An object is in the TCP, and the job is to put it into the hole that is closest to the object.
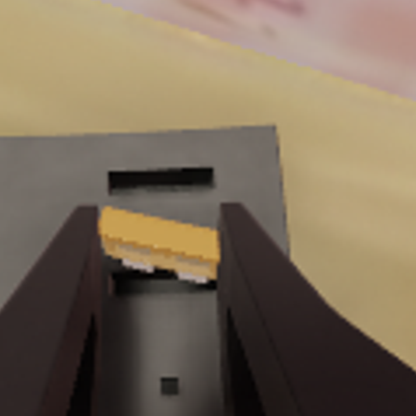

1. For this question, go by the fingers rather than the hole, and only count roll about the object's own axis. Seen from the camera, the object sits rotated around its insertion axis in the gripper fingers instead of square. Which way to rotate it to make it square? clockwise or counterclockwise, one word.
counterclockwise
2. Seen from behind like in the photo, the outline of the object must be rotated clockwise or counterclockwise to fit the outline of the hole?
counterclockwise
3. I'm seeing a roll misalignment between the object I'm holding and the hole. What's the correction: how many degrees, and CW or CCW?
16° CCW
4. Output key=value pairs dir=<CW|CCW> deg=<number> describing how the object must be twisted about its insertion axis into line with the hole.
dir=CCW deg=16
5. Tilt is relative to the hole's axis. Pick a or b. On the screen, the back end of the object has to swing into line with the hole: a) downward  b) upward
a
